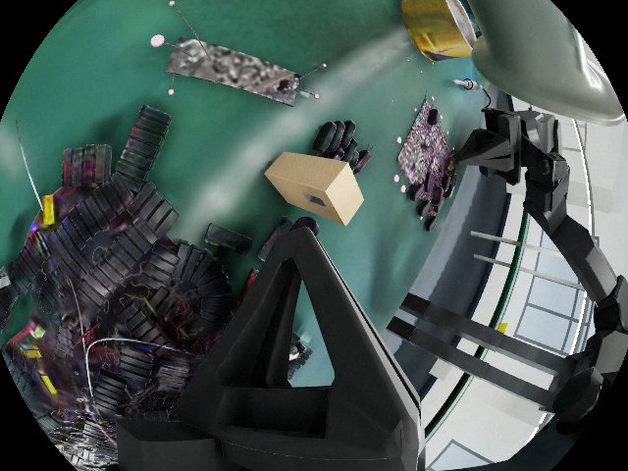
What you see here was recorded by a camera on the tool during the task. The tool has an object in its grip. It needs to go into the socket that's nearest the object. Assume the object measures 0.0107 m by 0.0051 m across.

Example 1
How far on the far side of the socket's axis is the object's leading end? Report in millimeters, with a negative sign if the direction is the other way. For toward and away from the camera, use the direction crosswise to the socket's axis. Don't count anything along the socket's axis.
-2.7
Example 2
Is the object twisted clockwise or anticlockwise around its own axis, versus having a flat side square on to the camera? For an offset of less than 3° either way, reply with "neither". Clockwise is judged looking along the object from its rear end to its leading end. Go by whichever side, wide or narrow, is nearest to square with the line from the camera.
Anticlockwise
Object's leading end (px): (312, 219)
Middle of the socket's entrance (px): (314, 199)
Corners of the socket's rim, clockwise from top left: (302, 192), (321, 198), (326, 207), (308, 200)
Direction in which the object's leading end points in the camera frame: [0.58, -0.79, 0.21]
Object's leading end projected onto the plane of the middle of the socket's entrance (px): (323, 204)
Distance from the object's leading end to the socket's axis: 5.4 mm
